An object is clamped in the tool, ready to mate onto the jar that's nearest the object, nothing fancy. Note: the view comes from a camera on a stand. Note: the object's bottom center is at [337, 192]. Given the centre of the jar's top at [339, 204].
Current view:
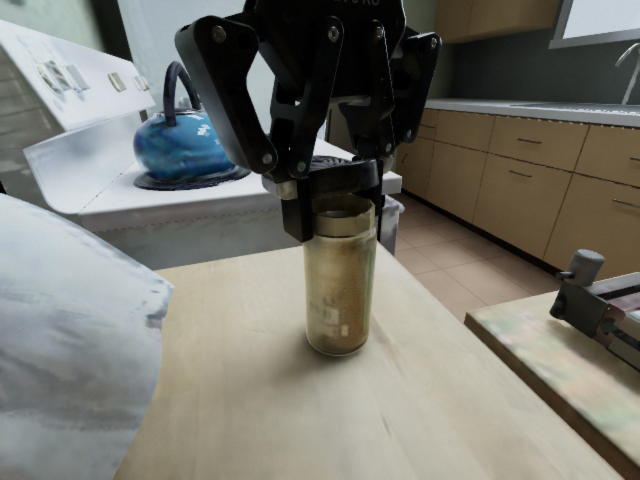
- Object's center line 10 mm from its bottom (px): [335, 175]
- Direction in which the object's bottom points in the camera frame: [0.18, 0.95, 0.26]
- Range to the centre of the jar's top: 18.7 cm
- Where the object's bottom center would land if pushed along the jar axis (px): [337, 204]

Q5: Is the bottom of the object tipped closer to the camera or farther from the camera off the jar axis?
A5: Closer

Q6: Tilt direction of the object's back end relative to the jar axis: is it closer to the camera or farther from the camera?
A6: Farther

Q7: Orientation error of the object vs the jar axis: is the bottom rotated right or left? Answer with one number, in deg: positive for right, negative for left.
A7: +10

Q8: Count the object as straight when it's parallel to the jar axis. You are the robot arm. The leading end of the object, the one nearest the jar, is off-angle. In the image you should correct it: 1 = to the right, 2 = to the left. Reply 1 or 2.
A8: 2
